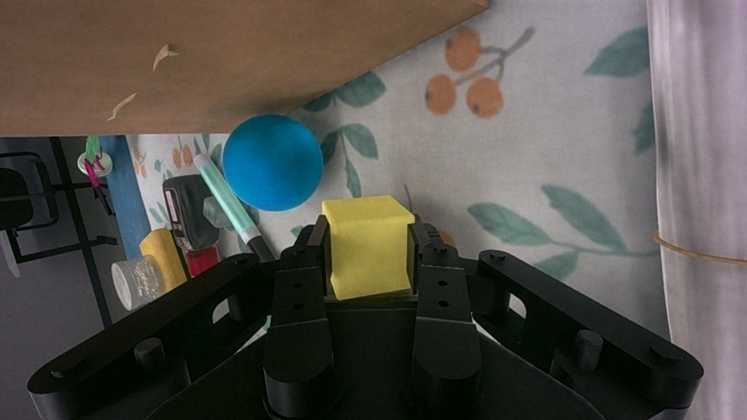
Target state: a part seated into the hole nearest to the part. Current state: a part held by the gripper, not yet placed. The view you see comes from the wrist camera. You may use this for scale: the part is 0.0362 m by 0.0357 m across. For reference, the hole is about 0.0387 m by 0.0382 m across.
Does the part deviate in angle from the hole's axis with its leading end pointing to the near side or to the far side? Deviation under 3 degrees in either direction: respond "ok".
ok
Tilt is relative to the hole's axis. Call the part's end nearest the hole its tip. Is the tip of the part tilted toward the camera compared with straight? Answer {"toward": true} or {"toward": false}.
{"toward": false}
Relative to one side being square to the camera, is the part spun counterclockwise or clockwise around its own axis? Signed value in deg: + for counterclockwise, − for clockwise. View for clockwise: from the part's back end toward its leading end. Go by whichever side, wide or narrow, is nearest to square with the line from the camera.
15.0
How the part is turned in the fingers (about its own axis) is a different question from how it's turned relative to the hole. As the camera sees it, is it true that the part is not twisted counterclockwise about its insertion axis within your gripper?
No
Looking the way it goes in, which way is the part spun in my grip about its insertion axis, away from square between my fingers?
Counterclockwise
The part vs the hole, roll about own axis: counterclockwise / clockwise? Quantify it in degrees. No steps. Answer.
Counterclockwise, 12.0 degrees
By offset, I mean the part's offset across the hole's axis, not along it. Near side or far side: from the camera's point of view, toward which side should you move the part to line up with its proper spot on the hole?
Far side
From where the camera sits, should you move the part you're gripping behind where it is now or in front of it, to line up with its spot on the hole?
Behind
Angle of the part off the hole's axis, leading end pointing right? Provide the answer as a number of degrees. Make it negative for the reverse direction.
0.4
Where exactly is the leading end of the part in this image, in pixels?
[366, 276]
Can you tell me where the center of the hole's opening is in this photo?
[366, 274]
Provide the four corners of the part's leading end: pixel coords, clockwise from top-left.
[324, 265], [389, 256], [414, 288], [337, 302]
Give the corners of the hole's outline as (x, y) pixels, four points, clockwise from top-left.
[330, 260], [398, 258], [410, 291], [325, 295]
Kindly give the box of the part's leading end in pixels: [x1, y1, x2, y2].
[324, 256, 414, 302]
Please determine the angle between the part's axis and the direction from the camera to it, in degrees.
60.9 degrees
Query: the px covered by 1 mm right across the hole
2.0
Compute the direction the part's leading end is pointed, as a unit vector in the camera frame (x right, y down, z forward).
[0.01, 0.95, 0.30]
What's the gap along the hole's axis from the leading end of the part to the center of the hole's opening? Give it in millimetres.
1 mm
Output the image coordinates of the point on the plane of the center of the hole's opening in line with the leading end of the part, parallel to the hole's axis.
[366, 278]
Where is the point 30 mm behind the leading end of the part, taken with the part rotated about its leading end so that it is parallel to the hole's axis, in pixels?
[366, 218]
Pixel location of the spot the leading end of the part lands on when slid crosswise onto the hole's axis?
[366, 272]
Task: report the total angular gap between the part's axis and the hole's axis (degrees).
2.4 degrees
